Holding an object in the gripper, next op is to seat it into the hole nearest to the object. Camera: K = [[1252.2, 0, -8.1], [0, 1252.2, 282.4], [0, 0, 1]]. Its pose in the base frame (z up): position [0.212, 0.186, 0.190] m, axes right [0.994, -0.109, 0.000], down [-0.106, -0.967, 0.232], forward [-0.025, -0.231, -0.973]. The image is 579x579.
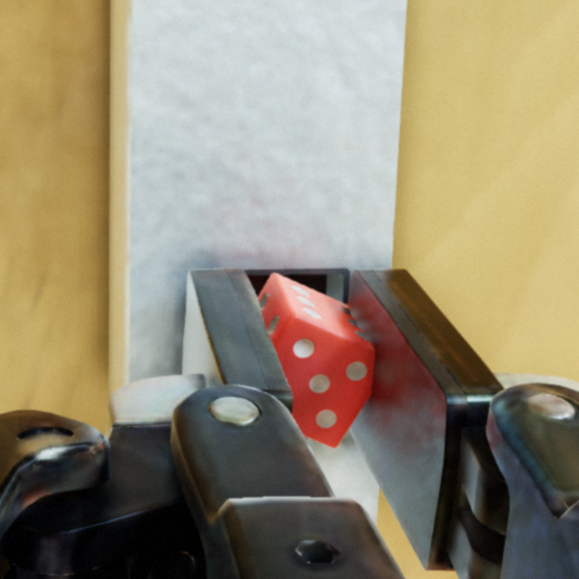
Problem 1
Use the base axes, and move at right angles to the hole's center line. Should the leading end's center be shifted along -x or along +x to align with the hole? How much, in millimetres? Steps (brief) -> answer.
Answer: Move right ≈ -0.3 mm, along [0.99, -0.11, 0.00]
Move toward the bottom of the picture ≈ 0.0 mm, along [-0.11, -0.99, 0.00]
x: -0.3 × 0.99 + 0.0 × -0.11 = -0.3 mm
So: 0.3 mm -x

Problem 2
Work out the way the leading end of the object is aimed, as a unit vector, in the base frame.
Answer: [0.05, 0.15, -0.99]

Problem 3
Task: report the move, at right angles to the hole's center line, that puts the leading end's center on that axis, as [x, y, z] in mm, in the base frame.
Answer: [-0.3, 0.1, 0.0]

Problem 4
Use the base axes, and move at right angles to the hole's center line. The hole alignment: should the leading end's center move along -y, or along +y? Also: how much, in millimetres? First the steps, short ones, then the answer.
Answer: Move right ≈ -0.3 mm, along [0.99, -0.11, 0.00]
Move toward the bottom of the picture ≈ 0.0 mm, along [-0.11, -0.99, 0.00]
y: -0.3 × -0.11 + 0.0 × -0.99 = 0.0 mm
So: 0.0 mm

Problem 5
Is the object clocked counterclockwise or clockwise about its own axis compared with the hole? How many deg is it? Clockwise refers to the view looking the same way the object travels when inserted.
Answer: 25° clockwise

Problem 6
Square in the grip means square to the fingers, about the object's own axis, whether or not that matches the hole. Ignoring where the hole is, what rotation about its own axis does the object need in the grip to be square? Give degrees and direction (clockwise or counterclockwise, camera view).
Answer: 26° counterclockwise

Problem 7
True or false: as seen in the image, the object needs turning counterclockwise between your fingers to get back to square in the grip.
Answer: True

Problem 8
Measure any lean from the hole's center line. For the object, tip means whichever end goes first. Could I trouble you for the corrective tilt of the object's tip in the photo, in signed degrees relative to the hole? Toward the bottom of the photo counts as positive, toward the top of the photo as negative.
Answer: +9°

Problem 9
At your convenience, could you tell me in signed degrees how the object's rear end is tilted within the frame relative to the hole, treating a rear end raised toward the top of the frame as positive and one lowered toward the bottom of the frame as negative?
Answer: -9°

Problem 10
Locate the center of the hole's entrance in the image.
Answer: (285, 329)

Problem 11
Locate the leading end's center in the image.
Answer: (292, 335)

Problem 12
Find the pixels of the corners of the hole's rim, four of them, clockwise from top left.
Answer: (230, 275), (344, 273), (338, 382), (227, 384)

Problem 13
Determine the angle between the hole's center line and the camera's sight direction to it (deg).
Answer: 20

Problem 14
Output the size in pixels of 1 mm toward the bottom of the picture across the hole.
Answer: 7.1

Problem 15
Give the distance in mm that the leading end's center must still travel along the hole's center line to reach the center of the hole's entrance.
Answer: 3.1 mm

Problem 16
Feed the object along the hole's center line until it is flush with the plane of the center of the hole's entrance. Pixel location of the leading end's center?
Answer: (287, 329)

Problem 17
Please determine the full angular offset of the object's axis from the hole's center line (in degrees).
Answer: 9
